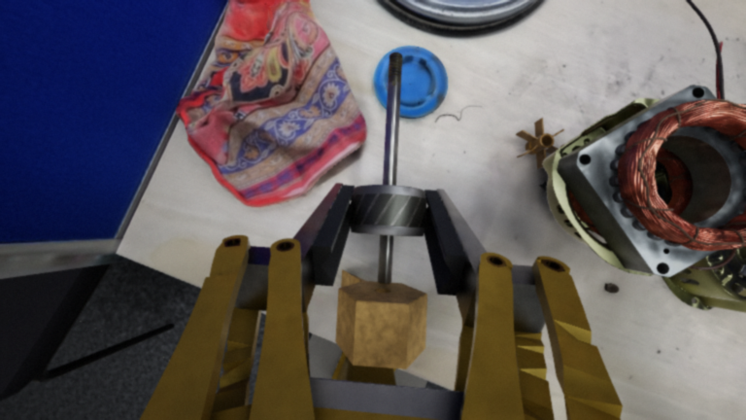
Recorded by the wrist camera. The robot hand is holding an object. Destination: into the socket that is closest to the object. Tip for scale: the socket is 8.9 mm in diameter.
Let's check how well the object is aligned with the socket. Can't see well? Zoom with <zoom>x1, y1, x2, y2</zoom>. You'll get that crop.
<zoom>330, 220, 430, 320</zoom>
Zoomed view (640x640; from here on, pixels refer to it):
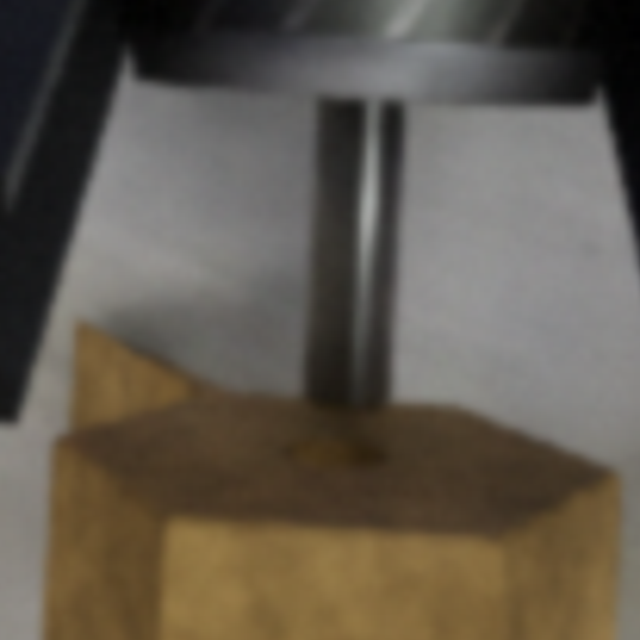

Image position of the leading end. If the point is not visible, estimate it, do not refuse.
(346, 403)

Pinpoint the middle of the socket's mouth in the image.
(335, 453)

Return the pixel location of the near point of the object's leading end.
(345, 413)

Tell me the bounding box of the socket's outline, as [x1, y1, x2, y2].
[284, 439, 386, 467]

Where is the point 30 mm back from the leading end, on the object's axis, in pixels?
(363, 75)

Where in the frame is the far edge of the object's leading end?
(346, 393)

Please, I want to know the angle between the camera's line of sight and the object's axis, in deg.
77°

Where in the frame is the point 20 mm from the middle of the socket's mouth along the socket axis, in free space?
(346, 222)

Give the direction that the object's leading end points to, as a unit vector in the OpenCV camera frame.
[-0.05, 1.00, -0.06]

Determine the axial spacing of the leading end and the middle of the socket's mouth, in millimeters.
3 mm

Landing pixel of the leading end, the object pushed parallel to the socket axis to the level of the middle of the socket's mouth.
(344, 435)

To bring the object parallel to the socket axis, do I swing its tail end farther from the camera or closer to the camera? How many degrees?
0°

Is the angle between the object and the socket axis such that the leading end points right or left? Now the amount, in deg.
0°

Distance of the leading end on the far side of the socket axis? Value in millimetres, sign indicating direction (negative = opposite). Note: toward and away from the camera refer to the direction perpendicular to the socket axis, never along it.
6

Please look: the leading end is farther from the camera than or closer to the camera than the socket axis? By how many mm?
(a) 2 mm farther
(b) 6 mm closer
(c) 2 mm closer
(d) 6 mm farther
d
